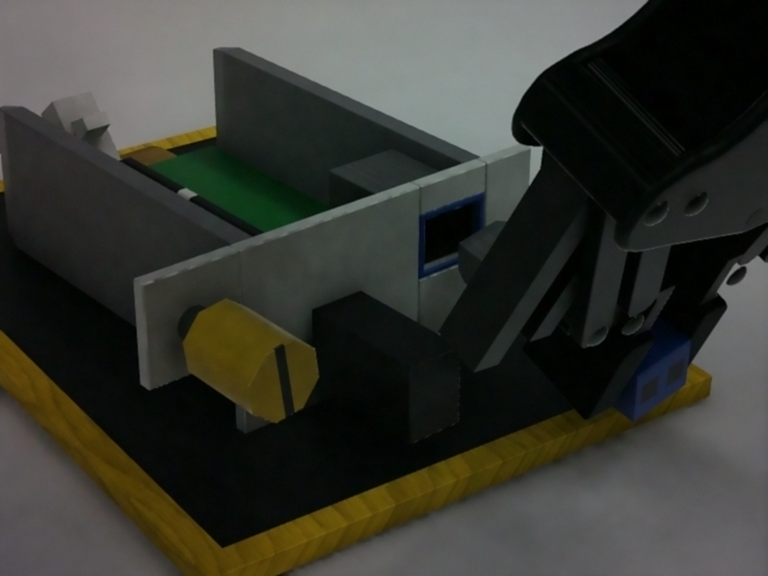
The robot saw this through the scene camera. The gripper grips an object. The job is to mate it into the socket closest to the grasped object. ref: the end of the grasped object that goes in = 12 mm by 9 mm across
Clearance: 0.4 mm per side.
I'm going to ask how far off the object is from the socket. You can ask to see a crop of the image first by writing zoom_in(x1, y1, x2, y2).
zoom_in(400, 150, 550, 300)
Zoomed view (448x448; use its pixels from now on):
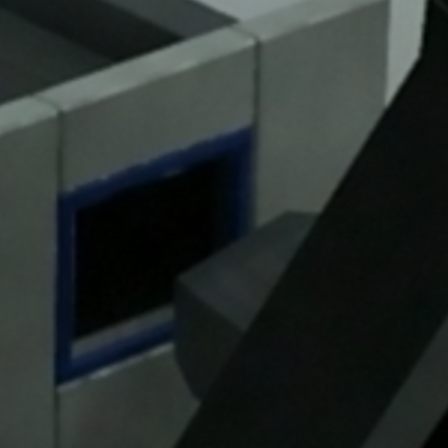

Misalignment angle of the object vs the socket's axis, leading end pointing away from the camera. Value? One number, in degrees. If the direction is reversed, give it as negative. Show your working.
Leading end at [229, 282]
10 mm back along its center line: [335, 360]
If it were straight, that would be at [336, 336]
The difference has a component of 12.1 px farther from the camera
At about 9.92 px/mm, that's 12.1 / 9.92 = 1.2 mm
Its tail end leans asin(1.2 / 10) = 7° that way, so its leading end points closer to the camera
So: -7

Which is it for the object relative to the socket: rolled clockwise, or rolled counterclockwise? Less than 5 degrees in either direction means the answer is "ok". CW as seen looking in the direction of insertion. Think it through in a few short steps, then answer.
Across its leading end, its midline runs from [166, 321] to [291, 244]
Matched to the socket, that would run from [167, 307] to [290, 258]
So it's rolled about 12° counterclockwise
So: Counterclockwise

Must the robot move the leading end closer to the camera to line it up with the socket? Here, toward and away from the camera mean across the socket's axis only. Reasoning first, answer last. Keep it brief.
Leading end at [229, 282], socket at [156, 256]
Gap along the axis ≈ 4.0 mm
Pushed straight in, it lands at [187, 261]
Its miss has a component of 30.4 px farther from the camera
Scale that way ≈ 10.09 px/mm
Offset = 30.4 / 10.09 = 3.0 mm
So: Yes

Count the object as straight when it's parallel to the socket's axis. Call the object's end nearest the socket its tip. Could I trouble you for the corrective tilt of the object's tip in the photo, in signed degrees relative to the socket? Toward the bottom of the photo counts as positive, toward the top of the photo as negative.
+8°

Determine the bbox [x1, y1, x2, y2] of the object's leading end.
[166, 198, 292, 366]

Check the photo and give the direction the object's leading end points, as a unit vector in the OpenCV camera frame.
[-0.65, -0.51, 0.57]

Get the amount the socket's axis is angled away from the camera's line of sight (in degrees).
49 degrees
